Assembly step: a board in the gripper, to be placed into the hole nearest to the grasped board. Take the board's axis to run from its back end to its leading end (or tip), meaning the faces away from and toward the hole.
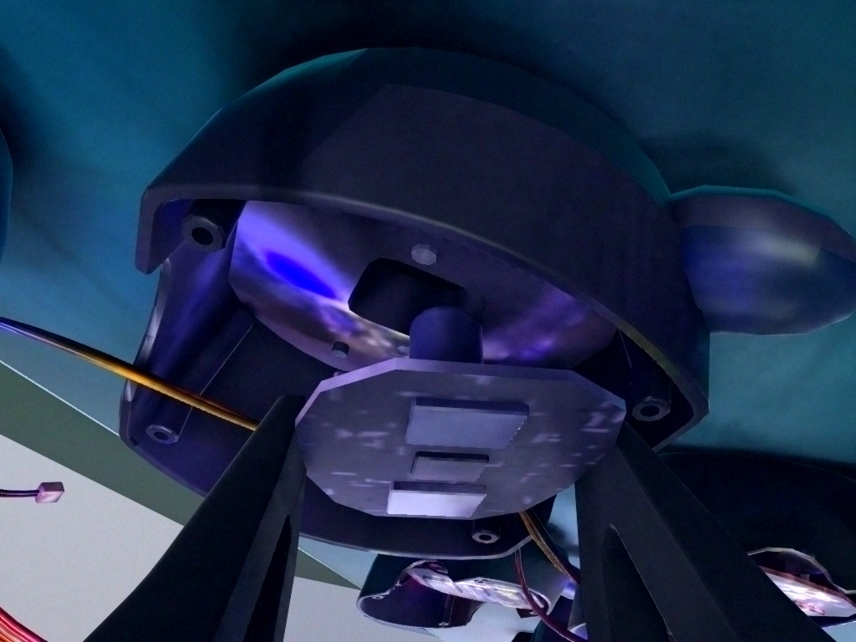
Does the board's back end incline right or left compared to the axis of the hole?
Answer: Right
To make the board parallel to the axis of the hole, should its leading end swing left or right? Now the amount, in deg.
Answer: 11° right
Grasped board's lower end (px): [445, 321]
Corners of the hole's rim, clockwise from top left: [375, 250], [498, 301], [447, 350], [341, 310]
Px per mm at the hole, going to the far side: 3.1
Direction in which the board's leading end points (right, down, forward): [0.02, -0.86, 0.51]
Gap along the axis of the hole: 1.8 mm
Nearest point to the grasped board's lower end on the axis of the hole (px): [412, 315]
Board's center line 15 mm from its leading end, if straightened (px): [427, 403]
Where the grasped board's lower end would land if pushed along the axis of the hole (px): [448, 312]
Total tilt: 11°
